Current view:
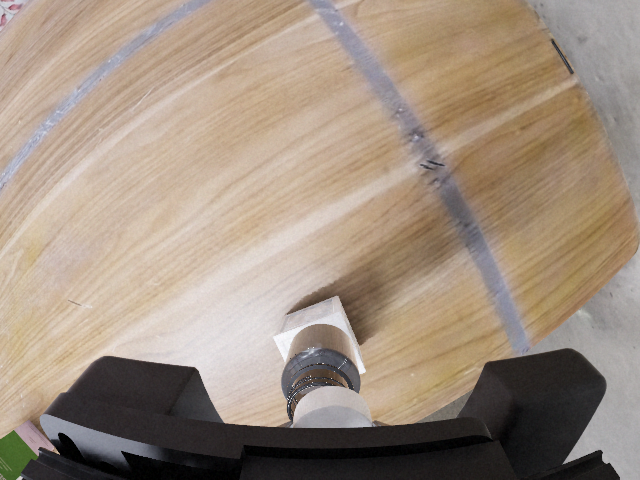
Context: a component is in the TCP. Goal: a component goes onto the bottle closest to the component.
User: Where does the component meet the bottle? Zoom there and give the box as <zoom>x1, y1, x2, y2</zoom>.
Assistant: <zoom>260, 310, 420, 470</zoom>
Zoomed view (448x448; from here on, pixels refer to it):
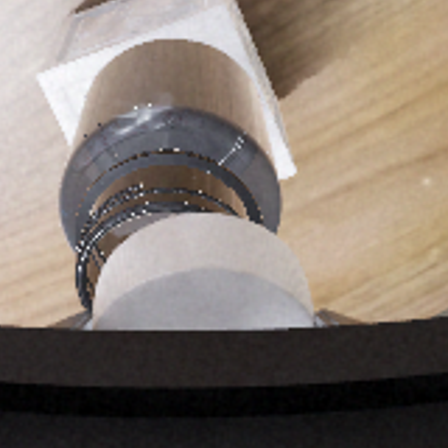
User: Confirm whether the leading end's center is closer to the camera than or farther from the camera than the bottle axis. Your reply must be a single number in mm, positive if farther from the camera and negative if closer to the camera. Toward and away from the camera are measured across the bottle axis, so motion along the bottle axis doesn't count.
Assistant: 2
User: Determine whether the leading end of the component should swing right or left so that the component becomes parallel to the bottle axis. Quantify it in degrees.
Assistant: 0.3 degrees right
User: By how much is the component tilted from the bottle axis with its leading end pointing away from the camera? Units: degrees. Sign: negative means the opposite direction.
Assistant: 0.8
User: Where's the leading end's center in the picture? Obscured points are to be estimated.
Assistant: (202, 303)
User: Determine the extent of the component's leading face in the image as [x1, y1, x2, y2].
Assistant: [95, 212, 308, 383]
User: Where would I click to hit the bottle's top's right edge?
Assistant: (261, 282)
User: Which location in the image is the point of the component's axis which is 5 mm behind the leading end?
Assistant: (202, 318)
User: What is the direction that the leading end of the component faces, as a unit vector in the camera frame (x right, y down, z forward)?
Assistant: [0.01, -0.04, 1.00]
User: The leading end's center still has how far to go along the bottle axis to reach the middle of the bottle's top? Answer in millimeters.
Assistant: 4 mm
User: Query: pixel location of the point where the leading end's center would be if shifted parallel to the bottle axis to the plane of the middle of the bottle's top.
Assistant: (201, 290)
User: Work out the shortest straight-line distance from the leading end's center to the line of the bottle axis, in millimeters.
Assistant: 6
